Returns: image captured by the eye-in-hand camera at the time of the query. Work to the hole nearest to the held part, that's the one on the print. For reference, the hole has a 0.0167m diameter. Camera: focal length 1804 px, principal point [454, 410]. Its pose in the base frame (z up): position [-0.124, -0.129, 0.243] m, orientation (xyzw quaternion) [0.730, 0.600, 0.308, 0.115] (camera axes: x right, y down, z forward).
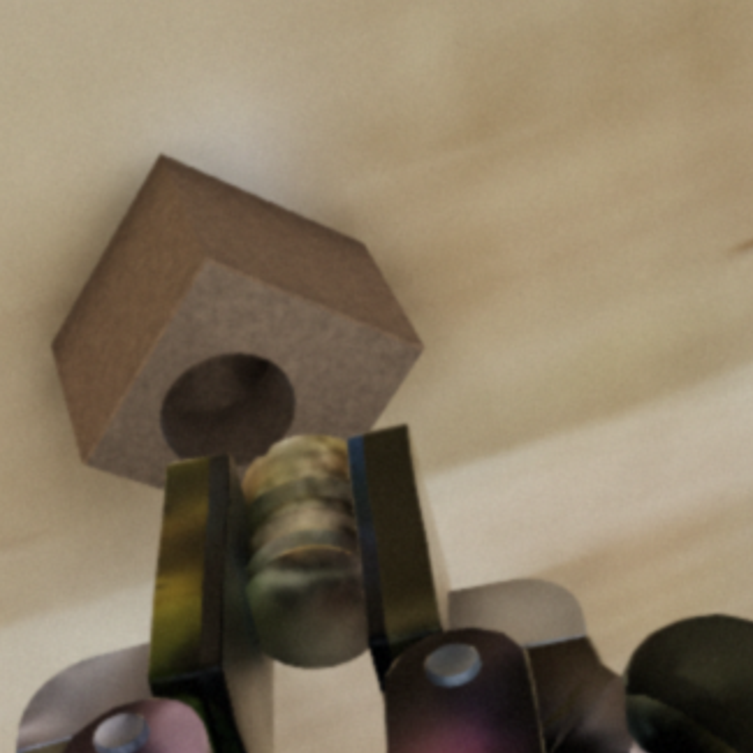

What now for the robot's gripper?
Tilt the held part's rear end 11° to the right and 8° away from the viewer, pivoting on its leading end. Shift the held part 5.3 mm to the left and 6.5 mm away from the viewer. Then guide it straight in.
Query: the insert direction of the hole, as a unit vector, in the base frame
[0.00, 0.00, -1.00]
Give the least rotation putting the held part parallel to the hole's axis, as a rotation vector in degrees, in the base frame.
[-12, 6, 0]
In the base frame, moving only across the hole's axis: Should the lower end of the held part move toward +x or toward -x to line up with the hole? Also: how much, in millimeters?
+x, 7.3 mm
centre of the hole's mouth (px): [228, 412]
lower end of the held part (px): [311, 490]
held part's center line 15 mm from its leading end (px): [316, 569]
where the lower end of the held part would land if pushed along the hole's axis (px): [252, 354]
